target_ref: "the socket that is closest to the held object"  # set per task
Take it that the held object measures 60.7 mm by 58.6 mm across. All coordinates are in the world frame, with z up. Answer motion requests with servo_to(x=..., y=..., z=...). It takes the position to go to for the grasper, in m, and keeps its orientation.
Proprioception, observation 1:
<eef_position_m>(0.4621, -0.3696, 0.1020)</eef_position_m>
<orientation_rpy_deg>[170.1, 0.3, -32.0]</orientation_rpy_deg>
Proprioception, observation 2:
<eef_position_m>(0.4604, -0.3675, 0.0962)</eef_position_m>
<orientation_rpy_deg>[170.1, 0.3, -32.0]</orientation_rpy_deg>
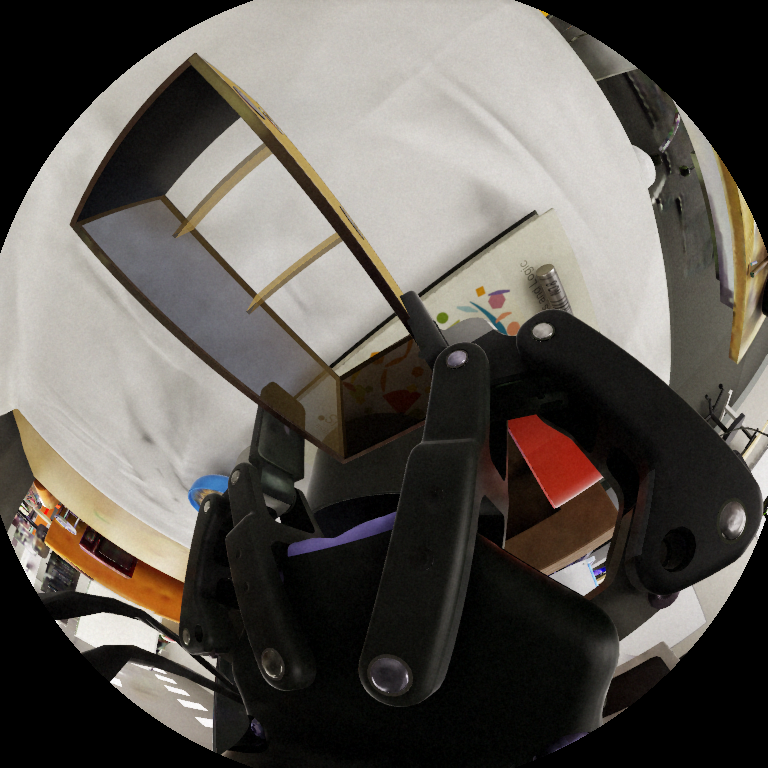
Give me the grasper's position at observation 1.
(0.4621, -0.3696, 0.1020)
